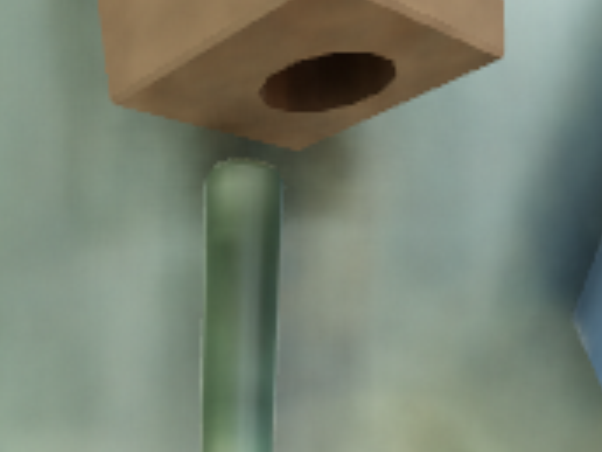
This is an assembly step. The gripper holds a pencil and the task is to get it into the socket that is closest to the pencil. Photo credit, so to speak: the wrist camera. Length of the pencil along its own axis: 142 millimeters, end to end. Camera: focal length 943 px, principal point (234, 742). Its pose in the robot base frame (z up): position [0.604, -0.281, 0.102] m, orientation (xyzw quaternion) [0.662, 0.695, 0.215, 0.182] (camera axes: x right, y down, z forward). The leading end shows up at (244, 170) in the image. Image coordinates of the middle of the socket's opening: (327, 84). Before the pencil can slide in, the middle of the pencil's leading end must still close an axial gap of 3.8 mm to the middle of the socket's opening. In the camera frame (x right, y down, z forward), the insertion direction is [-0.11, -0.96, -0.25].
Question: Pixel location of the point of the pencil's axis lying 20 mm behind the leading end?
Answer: (238, 373)
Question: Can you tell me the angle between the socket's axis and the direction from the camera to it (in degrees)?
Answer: 70°
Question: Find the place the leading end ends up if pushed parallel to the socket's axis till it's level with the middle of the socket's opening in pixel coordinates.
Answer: (240, 129)
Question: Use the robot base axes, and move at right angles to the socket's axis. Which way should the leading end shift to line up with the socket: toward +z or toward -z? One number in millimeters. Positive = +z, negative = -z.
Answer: 8.2
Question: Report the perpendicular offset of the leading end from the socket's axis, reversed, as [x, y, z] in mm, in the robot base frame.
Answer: [-4.0, 7.6, 8.2]
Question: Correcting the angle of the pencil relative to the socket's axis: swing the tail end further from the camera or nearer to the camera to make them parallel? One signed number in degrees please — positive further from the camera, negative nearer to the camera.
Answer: 2
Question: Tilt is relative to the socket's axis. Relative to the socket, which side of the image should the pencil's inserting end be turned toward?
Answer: Left
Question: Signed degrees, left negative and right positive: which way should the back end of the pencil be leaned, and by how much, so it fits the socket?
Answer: +8°
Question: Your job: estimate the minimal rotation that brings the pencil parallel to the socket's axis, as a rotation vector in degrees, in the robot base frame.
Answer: [-3, 1, 8]
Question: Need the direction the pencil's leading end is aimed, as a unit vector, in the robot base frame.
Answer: [-0.94, -0.01, -0.33]
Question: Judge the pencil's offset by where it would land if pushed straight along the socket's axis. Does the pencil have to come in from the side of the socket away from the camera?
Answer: Yes
